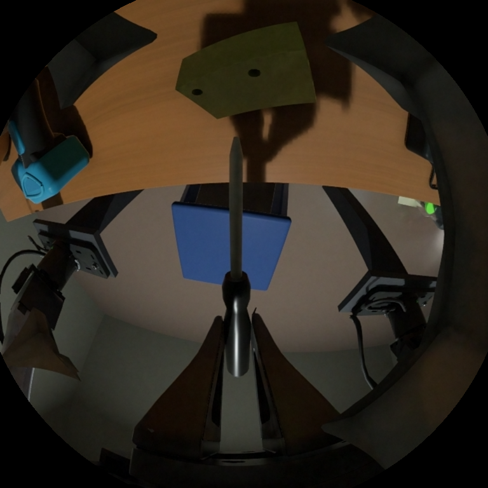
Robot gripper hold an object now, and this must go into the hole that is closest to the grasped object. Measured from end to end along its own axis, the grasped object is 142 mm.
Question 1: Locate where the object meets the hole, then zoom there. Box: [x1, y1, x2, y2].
[120, 50, 330, 260]
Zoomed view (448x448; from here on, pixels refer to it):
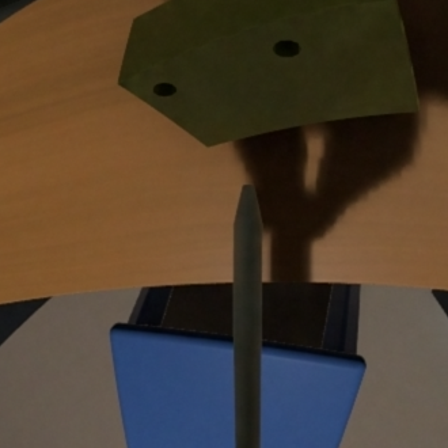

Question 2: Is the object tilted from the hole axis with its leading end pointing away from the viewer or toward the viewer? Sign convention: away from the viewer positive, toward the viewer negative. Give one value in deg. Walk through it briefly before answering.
If it were straight, the object would be seen about 64° from end-on
It's seen about 80° from end-on
Its back end leans 80 - 64 = 16° away from the viewer, so its leading end points toward the viewer
Answer: -16

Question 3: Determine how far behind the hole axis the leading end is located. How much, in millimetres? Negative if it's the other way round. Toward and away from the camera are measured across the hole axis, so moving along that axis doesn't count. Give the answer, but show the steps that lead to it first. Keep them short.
Leading end at x=248, y=185, hole at x=286, y=48
Gap along the axis ≈ 33.5 mm
Pushed straight in, it lands at x=252, y=49
Its miss has a component of 0.6 px away from the viewer
Scale that way ≈ 3.17 px/mm
Offset = 0.6 / 3.17 = 0.2 mm
Answer: 0.2
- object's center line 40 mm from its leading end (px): x=247, y=408
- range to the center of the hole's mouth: 8.9 cm
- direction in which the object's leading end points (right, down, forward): [0.01, -0.92, -0.39]
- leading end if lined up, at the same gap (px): x=288, y=185
